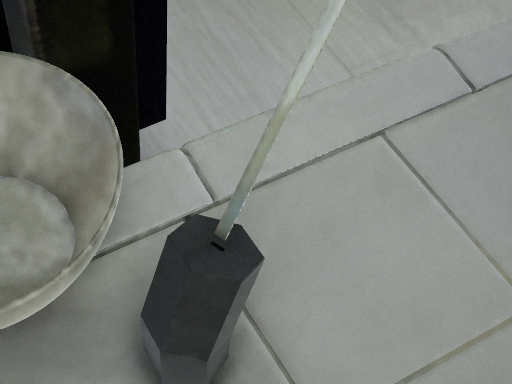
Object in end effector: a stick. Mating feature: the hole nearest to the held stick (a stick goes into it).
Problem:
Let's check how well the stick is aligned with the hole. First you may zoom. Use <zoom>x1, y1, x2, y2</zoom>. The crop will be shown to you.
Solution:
<zoom>170, 170, 270, 270</zoom>
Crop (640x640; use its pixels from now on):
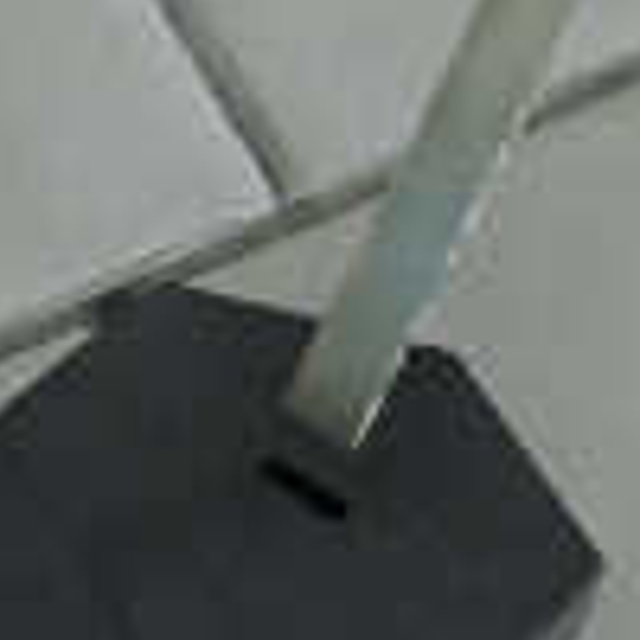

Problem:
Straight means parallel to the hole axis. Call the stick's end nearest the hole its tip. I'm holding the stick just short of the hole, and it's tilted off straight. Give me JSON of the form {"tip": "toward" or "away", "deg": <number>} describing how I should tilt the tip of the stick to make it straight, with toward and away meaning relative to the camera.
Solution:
{"tip": "away", "deg": 4.3}

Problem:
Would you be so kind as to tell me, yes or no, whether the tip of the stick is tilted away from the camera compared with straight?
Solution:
No
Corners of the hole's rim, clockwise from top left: (252,470), (270,454), (353,506), (335,523)
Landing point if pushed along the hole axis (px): (303,467)

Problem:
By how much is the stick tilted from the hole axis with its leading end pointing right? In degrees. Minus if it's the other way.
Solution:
-4.2

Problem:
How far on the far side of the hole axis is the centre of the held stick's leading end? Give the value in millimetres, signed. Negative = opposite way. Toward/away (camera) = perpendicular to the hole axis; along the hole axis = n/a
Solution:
1.8

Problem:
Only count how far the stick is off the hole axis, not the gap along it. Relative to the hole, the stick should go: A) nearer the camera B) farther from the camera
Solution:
A
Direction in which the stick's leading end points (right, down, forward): [-0.39, 0.77, 0.50]
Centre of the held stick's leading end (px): (321,423)
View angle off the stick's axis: 56.2°
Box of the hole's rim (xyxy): [252, 454, 353, 523]
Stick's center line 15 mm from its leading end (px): (424,215)
